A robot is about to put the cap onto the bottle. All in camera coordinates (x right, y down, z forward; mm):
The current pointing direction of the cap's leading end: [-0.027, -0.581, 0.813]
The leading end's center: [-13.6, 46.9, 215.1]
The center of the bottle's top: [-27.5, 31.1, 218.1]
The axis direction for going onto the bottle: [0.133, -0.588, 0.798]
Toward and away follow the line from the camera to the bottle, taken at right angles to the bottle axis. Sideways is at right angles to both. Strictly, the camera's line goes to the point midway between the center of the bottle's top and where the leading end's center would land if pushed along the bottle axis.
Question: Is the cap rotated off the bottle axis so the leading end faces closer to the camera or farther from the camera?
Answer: farther

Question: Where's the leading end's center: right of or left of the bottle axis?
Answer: right

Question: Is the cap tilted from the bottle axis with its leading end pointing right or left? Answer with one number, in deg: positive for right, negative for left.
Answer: -9

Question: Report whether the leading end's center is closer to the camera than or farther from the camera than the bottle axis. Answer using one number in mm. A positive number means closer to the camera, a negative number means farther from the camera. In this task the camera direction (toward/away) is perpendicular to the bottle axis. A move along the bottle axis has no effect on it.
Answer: -7
